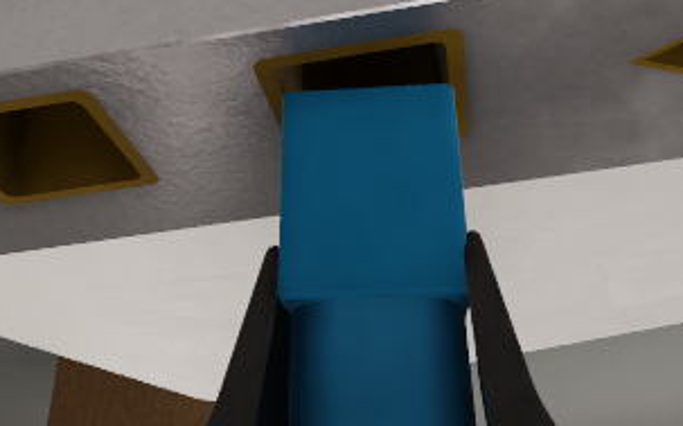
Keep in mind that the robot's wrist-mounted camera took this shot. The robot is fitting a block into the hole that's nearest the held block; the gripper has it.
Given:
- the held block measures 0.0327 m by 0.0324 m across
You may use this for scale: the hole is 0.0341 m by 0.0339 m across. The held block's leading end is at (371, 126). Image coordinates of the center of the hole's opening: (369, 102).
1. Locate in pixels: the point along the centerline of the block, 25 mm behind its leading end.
(375, 244)
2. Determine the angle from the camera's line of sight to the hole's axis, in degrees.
56
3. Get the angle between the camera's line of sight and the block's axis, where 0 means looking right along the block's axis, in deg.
62
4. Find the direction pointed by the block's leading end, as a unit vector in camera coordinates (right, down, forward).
[-0.01, -0.84, 0.54]
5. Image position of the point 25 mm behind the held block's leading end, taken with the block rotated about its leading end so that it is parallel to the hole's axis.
(384, 240)
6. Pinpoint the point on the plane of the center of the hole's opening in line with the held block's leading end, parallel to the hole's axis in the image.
(368, 104)
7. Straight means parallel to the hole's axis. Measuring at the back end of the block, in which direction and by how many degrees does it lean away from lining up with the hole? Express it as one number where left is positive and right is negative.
+4°
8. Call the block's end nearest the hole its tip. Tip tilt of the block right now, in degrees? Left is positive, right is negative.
-4°
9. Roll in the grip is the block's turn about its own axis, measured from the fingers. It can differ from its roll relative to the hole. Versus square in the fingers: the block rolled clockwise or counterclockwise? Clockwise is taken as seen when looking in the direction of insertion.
clockwise
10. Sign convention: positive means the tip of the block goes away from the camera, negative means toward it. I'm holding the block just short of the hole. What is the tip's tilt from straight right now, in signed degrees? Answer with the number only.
-4
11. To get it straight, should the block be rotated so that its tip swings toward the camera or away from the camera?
Away from the camera
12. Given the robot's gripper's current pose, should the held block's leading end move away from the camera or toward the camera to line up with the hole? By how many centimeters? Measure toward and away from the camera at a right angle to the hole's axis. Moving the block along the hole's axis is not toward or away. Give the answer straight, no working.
0.05 cm toward
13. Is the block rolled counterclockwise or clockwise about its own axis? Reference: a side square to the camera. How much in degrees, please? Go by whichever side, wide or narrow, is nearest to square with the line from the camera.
2 deg counterclockwise
